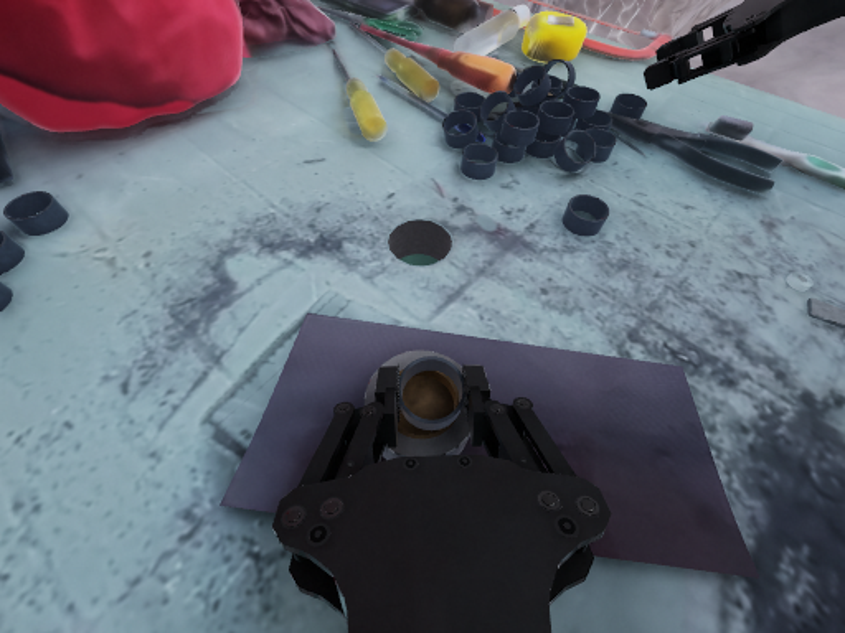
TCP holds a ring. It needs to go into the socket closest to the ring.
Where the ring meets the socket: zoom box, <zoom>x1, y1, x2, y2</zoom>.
<zoom>330, 320, 500, 490</zoom>
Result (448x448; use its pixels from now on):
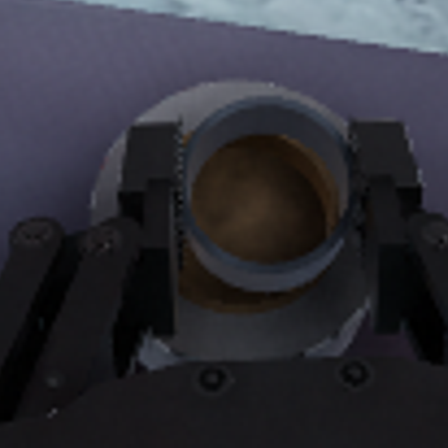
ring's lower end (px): (265, 205)
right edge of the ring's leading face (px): (349, 214)
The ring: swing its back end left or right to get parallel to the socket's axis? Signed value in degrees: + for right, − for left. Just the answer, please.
1
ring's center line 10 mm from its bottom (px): (266, 189)
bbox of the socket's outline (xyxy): [148, 127, 333, 304]
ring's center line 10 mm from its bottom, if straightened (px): (268, 182)
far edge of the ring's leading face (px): (272, 125)
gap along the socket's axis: 3.9 mm
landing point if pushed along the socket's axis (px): (264, 213)
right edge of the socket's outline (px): (333, 221)
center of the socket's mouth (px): (240, 211)
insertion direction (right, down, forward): [-0.03, 0.55, 0.83]
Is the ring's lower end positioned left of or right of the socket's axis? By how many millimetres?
4.1 mm right
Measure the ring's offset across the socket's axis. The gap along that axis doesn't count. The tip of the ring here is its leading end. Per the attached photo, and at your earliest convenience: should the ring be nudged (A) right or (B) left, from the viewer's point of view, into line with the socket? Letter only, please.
B
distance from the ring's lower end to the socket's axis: 4.2 mm
